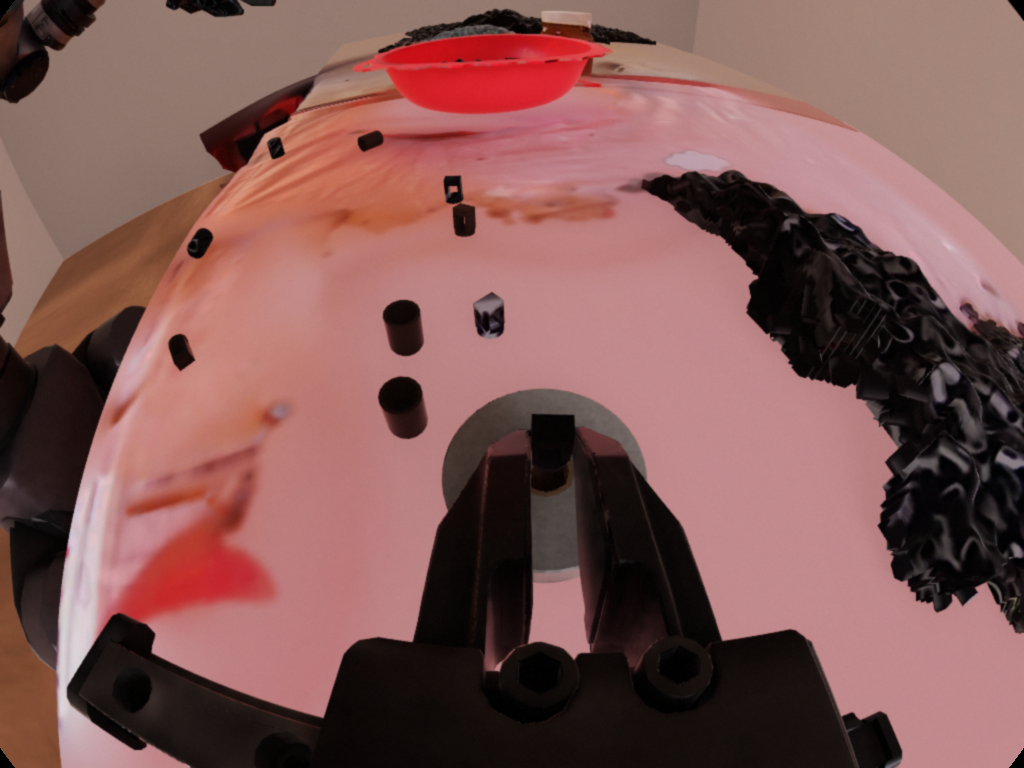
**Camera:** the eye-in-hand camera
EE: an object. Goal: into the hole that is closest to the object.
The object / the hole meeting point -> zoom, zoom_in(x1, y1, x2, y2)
zoom_in(480, 390, 640, 550)
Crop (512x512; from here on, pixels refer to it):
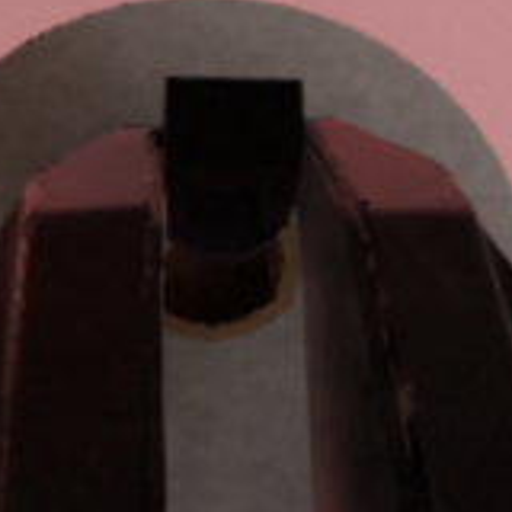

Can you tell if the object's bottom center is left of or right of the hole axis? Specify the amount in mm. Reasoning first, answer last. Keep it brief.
Bottom at (220, 199), hole at (209, 257)
Gap along the axis ≈ 15.2 mm
Pushed straight in, it lands at (212, 279)
Its miss has a component of 4.7 px right
Scale that way ≈ 10.86 px/mm
Offset = 4.7 / 10.86 = 0.4 mm
=> 0.4 mm right

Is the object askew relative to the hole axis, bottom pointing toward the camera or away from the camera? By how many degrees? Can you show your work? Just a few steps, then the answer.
Bottom at (220, 199)
10 mm back along its center line: (229, 153)
If it were straight, that would be at (227, 136)
The difference has a component of 16.4 px toward the camera
At about 11.24 px/mm, that's 16.4 / 11.24 = 1.5 mm
Its top leans asin(1.5 / 10) = 9° that way, so its bottom points away from the camera
=> 9° away

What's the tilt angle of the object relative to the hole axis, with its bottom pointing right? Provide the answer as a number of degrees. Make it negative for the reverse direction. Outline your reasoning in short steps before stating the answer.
Bottom at (220, 199)
10 mm back along its center line: (229, 153)
If it were straight, that would be at (227, 136)
The difference has a component of 3.3 px right
At about 13.17 px/mm, that's 3.3 / 13.17 = 0.3 mm
Its top leans asin(0.3 / 10) = 2° that way, so its bottom points left
=> -2

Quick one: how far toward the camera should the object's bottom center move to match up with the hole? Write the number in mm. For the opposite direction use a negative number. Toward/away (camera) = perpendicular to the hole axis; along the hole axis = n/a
-2.2

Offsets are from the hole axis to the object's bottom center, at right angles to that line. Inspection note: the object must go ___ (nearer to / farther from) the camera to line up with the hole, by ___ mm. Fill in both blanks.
Farther from, 2.2 mm
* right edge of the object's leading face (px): (290, 207)
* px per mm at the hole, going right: 10.8
